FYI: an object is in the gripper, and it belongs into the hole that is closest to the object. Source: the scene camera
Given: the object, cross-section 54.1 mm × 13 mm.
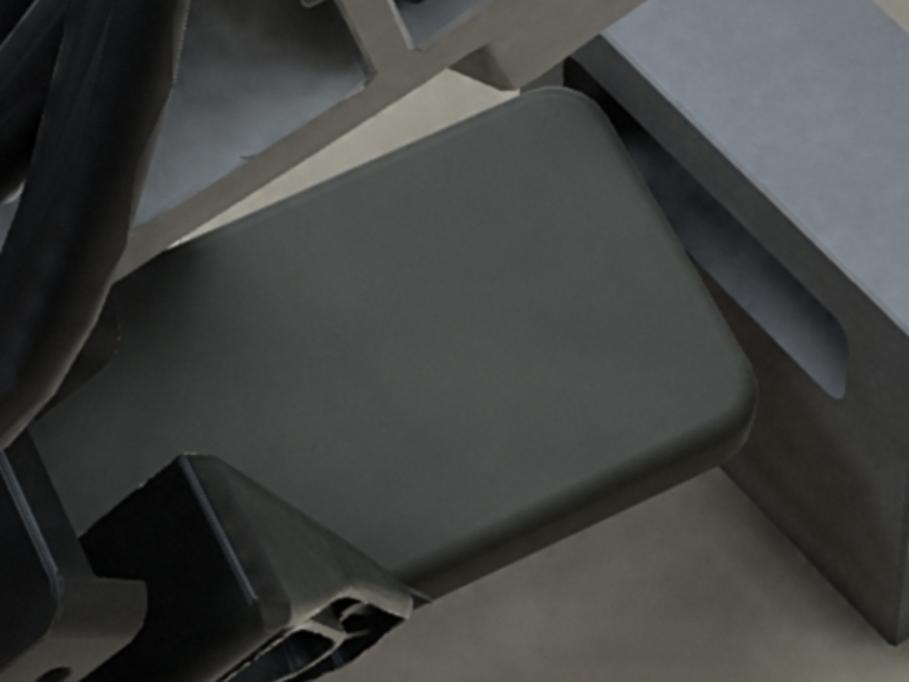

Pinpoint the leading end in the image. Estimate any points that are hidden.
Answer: [677, 252]
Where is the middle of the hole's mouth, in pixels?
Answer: [700, 225]
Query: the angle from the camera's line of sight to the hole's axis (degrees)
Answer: 67°
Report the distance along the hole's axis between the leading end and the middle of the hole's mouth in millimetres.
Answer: 3.9 mm
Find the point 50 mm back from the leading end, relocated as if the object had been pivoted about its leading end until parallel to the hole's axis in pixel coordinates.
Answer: [356, 453]
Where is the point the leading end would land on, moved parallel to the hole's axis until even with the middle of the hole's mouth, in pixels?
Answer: [700, 237]
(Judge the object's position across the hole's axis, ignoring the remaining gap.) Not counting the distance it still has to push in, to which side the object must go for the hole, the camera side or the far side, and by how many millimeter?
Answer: To the camera side, 2.1 mm.
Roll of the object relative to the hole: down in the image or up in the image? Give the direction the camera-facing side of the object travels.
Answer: down
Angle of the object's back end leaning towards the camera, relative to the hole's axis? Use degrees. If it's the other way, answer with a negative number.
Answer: -8
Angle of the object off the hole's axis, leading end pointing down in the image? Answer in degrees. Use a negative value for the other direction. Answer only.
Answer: 7
